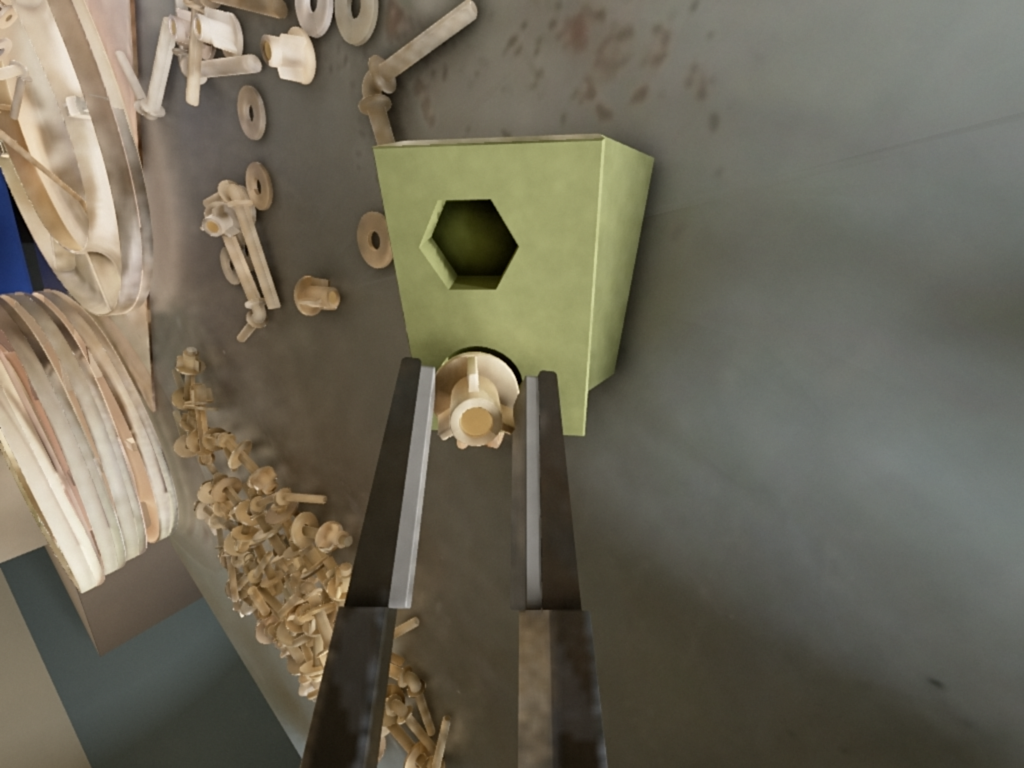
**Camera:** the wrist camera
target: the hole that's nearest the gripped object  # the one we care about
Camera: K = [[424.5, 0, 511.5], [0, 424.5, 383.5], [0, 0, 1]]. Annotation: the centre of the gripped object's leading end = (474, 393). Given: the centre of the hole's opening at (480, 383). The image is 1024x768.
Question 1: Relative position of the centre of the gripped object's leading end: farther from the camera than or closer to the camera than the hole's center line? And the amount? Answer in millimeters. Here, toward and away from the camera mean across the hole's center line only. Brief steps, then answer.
Leading end at (474, 393), hole at (480, 383)
Gap along the axis ≈ 8.7 mm
Pushed straight in, it lands at (480, 377)
Its miss has a component of 6.3 px closer to the camera
Scale that way ≈ 2.85 px/mm
Offset = 6.3 / 2.85 = 2.2 mm
Answer: Closer, 2.2 mm

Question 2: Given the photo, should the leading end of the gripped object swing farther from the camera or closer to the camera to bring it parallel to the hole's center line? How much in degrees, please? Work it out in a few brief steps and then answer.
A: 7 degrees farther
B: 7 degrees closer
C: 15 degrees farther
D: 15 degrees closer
Leading end at (474, 393)
10 mm back along its center line: (475, 408)
If it were straight, that would be at (467, 415)
The difference has a component of 8.2 px closer to the camera
At about 3.13 px/mm, that's 8.2 / 3.13 = 2.6 mm
Its tail end leans asin(2.6 / 10) = 15° that way, so its leading end points farther from the camera
Answer: D

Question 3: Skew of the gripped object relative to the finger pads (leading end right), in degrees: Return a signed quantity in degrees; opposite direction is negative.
0

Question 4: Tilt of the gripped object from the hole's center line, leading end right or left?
Left
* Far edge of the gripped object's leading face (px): (464, 431)
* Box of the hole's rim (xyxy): [439, 346, 523, 417]
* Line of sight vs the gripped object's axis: 22 degrees
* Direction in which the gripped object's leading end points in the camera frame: [-0.10, -0.35, 0.93]
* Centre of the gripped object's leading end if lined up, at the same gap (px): (475, 400)
